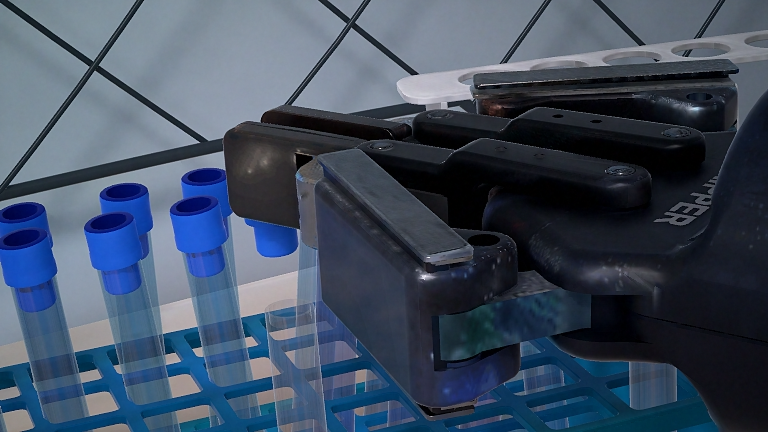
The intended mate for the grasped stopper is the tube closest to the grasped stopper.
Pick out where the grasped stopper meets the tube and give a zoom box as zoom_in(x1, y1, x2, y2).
zoom_in(220, 190, 350, 320)
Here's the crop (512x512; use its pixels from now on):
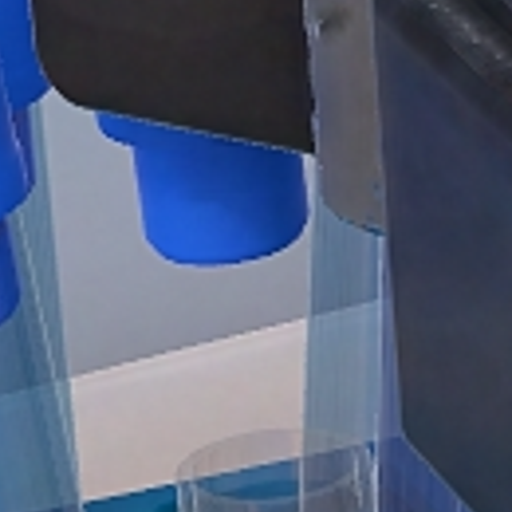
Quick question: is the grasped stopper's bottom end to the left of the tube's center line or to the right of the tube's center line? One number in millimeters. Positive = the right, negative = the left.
-1.2
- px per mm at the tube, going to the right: 16.8
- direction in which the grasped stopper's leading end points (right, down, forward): [0.11, 0.93, 0.34]
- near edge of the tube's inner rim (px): (277, 499)
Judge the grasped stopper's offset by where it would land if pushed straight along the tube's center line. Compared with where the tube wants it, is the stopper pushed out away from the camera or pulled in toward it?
Pushed out
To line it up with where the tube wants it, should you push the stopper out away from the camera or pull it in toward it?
Pull in
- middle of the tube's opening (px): (273, 466)
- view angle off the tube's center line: 67 degrees
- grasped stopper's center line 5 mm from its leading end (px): (218, 160)
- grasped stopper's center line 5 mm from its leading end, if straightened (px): (221, 160)
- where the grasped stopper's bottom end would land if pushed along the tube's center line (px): (249, 433)
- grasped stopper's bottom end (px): (229, 238)
